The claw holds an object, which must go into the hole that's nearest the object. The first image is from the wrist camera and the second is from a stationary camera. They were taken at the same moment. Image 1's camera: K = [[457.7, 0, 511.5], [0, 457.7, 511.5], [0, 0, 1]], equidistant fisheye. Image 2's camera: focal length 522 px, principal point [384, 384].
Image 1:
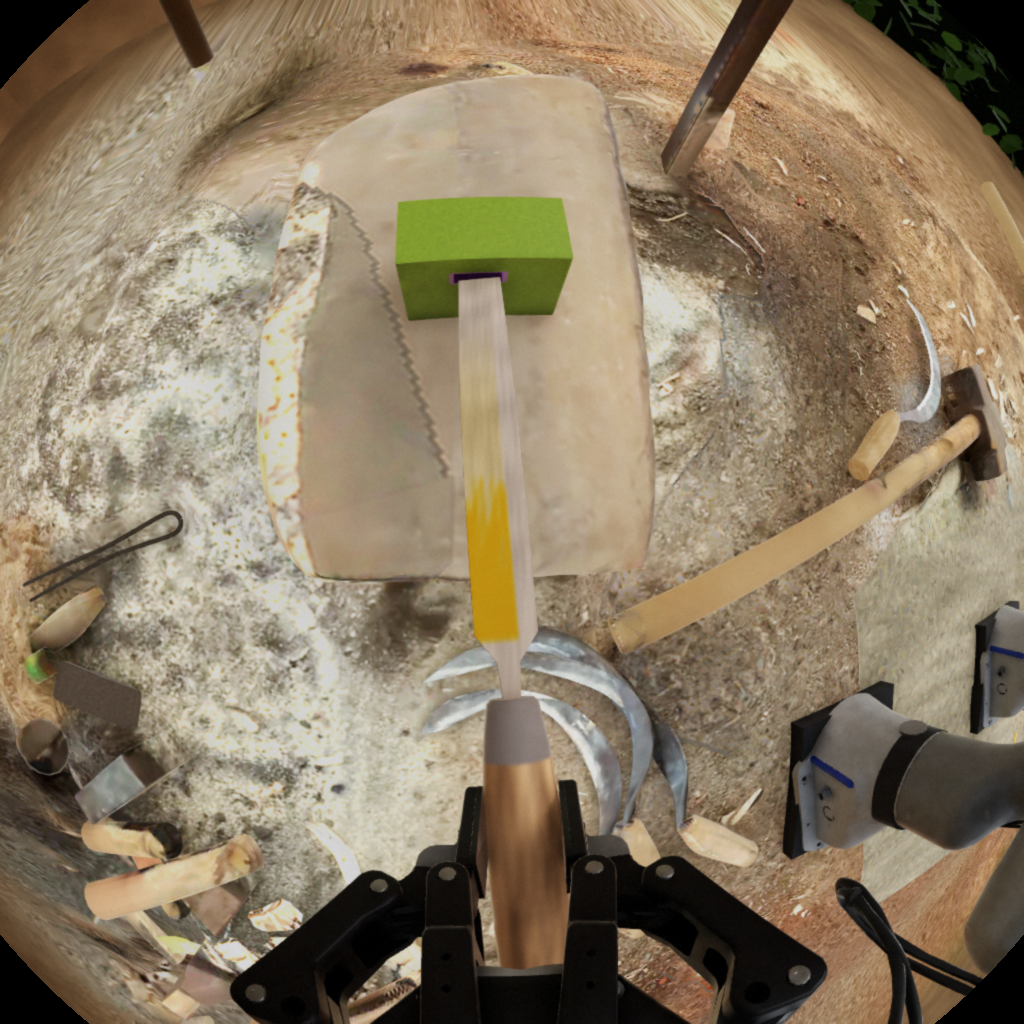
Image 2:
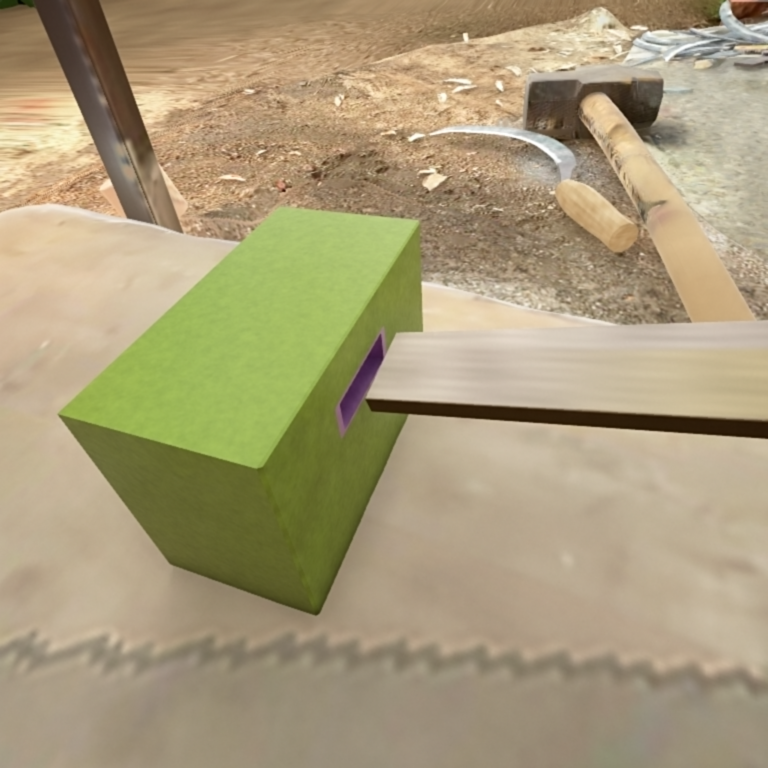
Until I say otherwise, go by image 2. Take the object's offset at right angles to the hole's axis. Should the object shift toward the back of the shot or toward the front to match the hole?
Toward the back
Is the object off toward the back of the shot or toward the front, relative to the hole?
Toward the front
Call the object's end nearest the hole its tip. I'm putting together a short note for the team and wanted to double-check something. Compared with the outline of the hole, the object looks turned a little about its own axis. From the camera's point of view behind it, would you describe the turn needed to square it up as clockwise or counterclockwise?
Clockwise
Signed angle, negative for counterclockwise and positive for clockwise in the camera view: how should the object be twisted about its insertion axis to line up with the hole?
5°
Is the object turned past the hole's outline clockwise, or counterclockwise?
counterclockwise
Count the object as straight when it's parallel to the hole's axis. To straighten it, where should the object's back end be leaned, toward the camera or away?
It should be leaned away from the camera.
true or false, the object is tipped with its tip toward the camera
false
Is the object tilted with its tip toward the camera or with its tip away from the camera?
It's tilted 11° with its tip away from the camera.
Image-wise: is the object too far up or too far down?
Too far up
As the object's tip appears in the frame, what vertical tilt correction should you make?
Tip tilted up
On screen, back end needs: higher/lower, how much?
Lower, 9°
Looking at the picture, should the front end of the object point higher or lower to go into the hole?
higher
